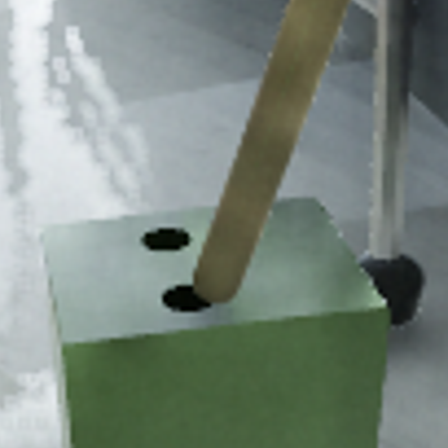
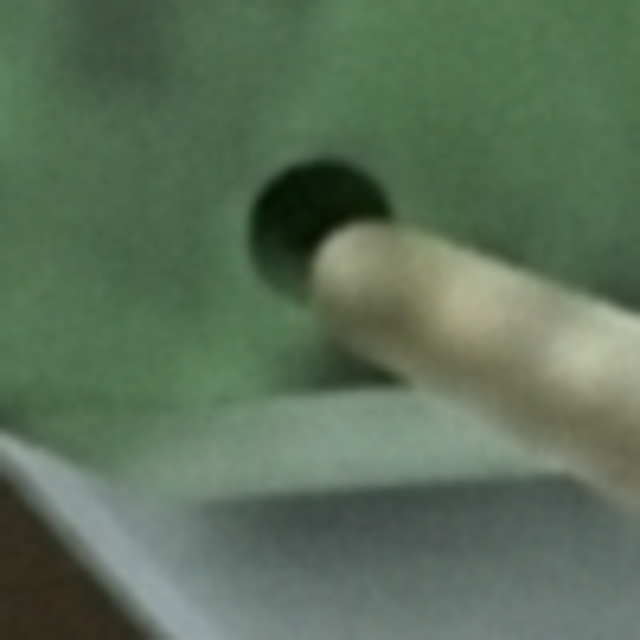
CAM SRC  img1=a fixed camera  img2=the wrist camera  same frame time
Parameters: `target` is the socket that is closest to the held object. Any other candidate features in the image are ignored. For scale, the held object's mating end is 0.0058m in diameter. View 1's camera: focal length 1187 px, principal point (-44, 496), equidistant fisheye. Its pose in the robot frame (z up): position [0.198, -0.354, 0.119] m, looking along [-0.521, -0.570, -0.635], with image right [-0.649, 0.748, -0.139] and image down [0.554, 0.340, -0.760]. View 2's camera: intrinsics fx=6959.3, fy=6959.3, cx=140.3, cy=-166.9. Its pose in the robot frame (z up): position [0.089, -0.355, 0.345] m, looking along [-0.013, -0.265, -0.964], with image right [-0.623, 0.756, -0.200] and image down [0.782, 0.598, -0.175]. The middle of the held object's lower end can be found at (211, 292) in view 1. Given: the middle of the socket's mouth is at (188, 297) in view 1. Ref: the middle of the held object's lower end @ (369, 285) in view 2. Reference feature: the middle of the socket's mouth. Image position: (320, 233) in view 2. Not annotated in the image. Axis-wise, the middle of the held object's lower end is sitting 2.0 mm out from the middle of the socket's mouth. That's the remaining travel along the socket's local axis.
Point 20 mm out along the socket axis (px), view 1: (181, 145)
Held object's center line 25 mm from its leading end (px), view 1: (278, 116)
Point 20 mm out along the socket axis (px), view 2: (236, 176)
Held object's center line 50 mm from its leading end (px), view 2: (540, 358)
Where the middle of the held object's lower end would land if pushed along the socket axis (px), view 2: (377, 290)
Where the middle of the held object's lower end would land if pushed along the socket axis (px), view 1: (212, 306)

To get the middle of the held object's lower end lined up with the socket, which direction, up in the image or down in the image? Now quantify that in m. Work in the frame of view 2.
Up, 0.003 m

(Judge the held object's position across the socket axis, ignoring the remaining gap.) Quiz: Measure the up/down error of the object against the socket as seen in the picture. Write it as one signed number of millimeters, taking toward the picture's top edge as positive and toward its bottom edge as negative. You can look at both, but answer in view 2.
-3 mm

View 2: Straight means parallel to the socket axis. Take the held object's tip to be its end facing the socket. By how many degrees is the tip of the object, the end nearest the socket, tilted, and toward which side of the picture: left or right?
16.6° to the left

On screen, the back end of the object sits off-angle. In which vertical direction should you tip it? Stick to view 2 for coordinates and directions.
Up

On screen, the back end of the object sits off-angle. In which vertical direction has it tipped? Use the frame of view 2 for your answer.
Down
